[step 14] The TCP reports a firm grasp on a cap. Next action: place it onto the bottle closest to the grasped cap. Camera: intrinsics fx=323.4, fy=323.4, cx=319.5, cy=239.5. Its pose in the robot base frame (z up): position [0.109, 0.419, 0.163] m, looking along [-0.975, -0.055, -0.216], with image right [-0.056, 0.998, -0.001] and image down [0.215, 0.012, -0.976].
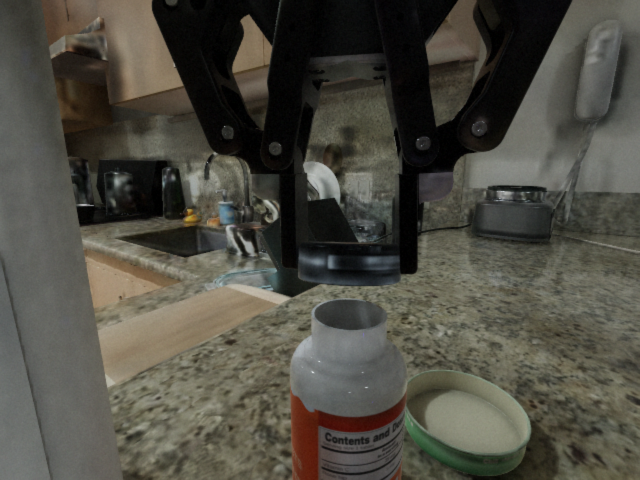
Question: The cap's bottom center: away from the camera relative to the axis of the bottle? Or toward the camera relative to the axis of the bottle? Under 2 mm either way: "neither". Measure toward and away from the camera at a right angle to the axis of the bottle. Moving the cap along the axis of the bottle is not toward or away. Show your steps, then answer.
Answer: Bottom at (348,278), bottle at (349,313)
Gap along the axis ≈ 16.4 mm
Pushed straight on, it lands at (347,316)
Its miss has a component of 3.8 px toward the camera
Scale that way ≈ 1.06 px/mm
Offset = 3.8 / 1.06 = 3.6 mm
Final answer: Toward
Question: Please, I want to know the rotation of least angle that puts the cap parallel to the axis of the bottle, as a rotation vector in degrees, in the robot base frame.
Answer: [1, 12, 0]
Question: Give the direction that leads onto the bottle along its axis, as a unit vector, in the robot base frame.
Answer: [0.00, 0.00, -1.00]
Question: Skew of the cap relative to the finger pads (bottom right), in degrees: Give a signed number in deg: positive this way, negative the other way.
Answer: 0
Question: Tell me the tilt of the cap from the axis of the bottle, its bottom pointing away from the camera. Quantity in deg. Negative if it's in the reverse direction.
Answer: -12
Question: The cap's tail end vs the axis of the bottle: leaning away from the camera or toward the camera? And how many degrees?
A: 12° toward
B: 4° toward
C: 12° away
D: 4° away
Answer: C
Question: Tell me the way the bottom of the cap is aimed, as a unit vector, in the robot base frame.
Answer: [0.21, -0.01, -0.98]
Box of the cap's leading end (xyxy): [297, 273, 400, 286]
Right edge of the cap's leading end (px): (400,280)
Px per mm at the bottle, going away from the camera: 1.0
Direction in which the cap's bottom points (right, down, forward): [-0.02, 1.00, 0.01]
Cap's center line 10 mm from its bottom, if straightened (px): (349,254)
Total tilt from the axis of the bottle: 12°
